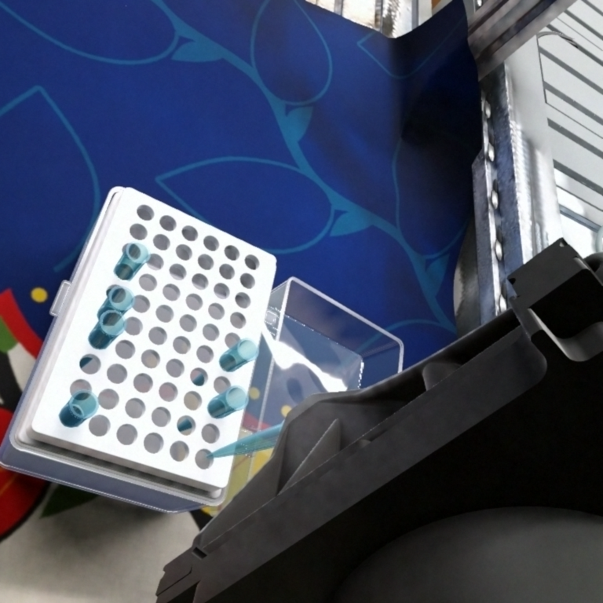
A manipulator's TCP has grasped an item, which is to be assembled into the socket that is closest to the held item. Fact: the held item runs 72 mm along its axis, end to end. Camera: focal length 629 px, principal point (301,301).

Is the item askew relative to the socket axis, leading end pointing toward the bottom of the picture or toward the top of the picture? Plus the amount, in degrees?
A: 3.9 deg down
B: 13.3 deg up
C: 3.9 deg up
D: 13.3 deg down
C
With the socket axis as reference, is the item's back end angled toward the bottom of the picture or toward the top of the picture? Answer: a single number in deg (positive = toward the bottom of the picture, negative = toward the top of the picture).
3.9
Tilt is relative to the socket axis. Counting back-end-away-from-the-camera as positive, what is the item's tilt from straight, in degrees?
6.8 degrees
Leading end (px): (207,456)
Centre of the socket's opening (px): (204,459)
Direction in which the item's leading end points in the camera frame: [-0.62, 0.33, 0.71]
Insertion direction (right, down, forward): [-0.51, 0.37, 0.78]
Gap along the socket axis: 2.9 mm
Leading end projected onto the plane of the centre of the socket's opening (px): (204,458)
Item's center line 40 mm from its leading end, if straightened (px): (254,435)
